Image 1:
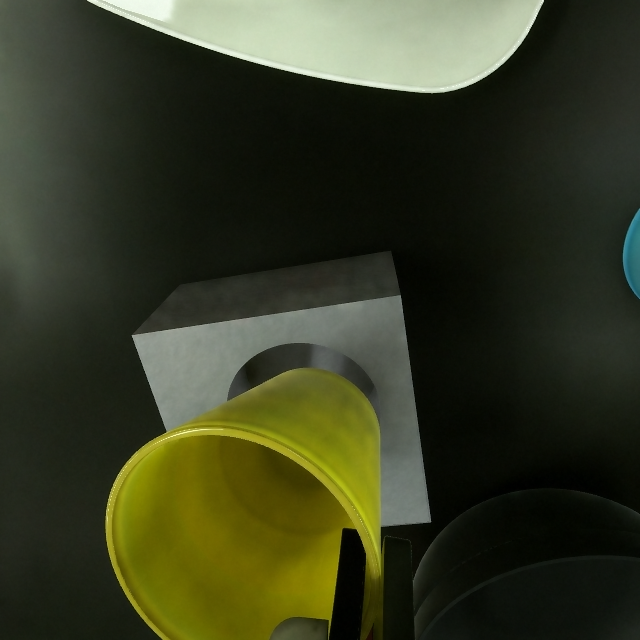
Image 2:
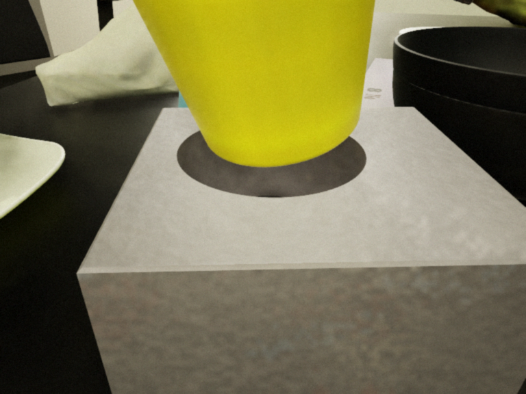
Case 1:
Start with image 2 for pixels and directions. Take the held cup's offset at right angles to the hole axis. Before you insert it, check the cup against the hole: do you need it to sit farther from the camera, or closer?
Closer
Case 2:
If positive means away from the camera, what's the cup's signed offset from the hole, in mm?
+5.4 mm
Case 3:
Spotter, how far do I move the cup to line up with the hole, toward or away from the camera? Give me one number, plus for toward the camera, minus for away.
+5.4 mm
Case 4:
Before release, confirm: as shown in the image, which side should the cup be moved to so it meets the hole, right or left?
Left
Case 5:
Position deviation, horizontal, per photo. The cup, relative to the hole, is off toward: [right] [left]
Right
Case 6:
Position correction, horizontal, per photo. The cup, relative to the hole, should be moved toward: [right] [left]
Left
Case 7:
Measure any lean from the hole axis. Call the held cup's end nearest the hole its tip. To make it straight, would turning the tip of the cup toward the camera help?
Yes
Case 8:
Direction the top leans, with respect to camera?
Toward the camera.
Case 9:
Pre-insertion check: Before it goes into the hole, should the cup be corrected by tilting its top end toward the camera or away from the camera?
Its top end should be tilted 10° away from the camera.
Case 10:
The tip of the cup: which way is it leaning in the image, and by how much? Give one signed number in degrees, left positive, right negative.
-11°
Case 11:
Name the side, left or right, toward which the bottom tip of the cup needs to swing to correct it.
left
